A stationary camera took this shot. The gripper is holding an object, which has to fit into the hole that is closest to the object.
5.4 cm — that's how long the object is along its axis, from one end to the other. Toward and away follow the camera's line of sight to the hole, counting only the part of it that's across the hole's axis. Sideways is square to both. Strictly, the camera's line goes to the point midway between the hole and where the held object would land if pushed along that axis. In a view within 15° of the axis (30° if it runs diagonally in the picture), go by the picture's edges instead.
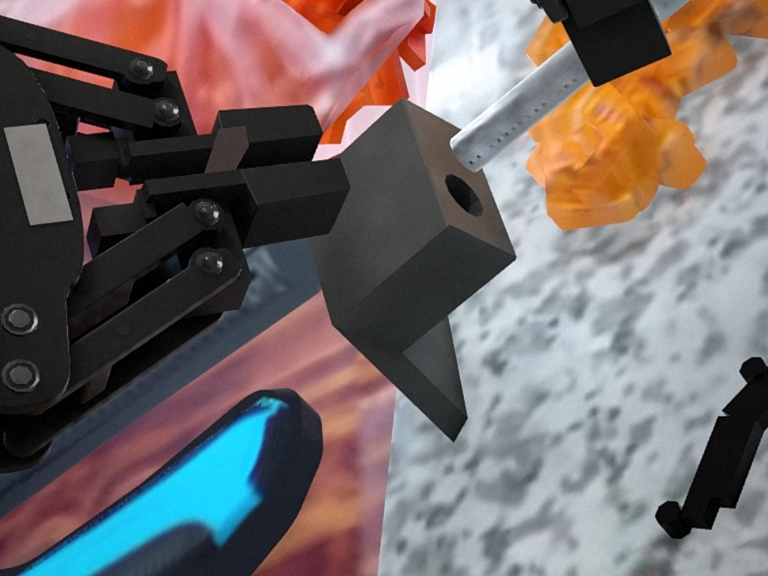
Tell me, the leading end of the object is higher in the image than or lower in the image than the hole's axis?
higher
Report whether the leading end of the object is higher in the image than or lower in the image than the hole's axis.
higher
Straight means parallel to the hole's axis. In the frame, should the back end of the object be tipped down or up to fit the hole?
up
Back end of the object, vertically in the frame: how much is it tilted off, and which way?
1.8°, down
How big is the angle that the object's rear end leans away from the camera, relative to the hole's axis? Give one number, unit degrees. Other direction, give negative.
+0.1
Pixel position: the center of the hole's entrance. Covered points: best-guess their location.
[464, 195]
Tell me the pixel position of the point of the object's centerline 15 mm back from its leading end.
[522, 108]
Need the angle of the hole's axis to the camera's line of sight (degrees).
67.2°
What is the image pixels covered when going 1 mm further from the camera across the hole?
2.0
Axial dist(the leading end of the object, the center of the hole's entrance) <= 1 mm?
no
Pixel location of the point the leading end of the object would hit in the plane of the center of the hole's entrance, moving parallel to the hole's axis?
[446, 171]
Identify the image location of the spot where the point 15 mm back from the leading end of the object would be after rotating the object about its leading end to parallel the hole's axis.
[520, 106]
